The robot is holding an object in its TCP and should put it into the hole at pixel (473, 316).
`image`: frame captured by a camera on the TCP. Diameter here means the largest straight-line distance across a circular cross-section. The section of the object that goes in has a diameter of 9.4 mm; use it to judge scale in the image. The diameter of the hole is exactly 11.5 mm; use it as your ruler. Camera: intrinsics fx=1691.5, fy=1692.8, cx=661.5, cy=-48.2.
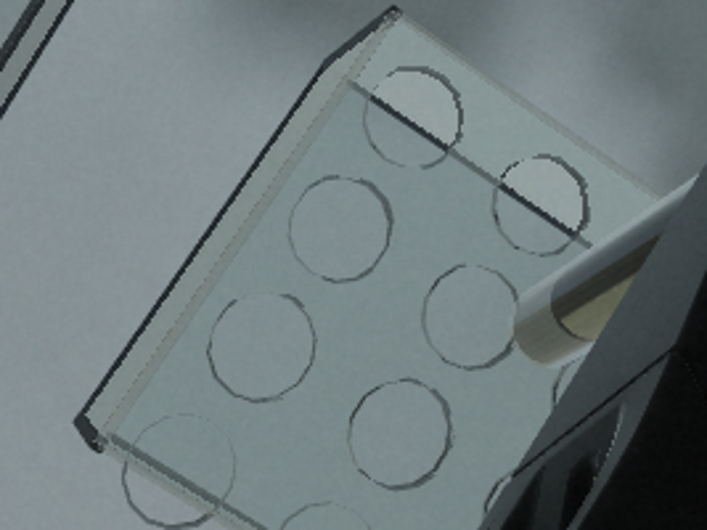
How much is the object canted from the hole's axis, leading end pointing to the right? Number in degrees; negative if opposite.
-5.5
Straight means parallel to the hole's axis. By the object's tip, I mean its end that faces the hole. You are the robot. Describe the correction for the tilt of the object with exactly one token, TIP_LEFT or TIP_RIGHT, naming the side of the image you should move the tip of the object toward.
TIP_RIGHT
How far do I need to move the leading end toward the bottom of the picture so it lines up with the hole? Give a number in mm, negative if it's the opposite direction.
-1.4
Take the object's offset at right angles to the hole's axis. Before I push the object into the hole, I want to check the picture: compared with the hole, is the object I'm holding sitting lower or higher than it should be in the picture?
lower
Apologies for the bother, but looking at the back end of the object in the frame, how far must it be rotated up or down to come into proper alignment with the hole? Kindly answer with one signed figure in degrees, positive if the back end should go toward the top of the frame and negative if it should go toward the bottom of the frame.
-12.6°
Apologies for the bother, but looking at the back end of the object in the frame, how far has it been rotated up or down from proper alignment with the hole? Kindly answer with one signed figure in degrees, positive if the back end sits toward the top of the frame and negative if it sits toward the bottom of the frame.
+12.6°
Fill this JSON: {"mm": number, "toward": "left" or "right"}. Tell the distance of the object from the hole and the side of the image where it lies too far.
{"mm": 7.3, "toward": "right"}
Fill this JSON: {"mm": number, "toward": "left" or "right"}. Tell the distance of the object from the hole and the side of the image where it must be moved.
{"mm": 7.3, "toward": "left"}
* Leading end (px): (546, 327)
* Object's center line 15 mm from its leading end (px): (597, 296)
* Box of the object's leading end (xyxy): [508, 287, 584, 369]
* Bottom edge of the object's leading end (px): (549, 369)
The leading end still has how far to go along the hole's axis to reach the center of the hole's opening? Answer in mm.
Hard to tell when looking along the axis: about 0 to 22 mm. A side view would help.
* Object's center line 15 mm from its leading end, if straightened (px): (585, 327)
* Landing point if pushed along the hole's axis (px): (533, 328)
